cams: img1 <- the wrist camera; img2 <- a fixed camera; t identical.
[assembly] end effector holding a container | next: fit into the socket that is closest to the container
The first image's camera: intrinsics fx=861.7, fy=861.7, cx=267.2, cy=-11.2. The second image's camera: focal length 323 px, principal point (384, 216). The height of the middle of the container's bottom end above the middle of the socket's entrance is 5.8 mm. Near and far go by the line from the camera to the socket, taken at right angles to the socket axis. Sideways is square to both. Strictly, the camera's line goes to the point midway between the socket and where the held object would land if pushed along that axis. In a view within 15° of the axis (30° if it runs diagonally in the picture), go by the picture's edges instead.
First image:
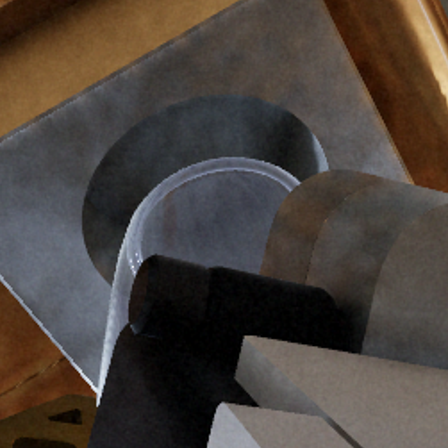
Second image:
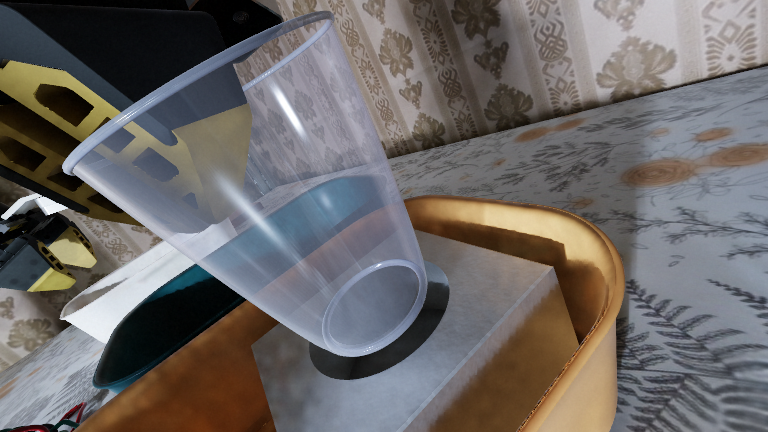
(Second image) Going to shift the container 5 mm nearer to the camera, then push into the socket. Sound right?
No. That move goes the wrong way. Tilt the container's tail end 4° to the right and 3° further from the camera, pivoting on its leading end. Shift the container 5 mm further from the camera. Then push it straight in.
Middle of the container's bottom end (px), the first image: (221, 233)
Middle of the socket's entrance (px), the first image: (210, 208)
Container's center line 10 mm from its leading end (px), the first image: (228, 260)
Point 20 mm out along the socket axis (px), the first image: (228, 255)
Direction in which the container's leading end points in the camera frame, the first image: [-0.22, -0.41, 0.89]
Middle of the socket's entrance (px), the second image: (376, 309)
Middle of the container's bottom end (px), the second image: (374, 304)
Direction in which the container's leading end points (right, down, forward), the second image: [0.48, 0.77, 0.42]
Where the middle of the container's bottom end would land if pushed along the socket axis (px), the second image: (380, 313)
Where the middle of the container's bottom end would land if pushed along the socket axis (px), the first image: (216, 221)
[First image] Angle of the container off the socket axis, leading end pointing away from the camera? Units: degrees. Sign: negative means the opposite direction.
-3
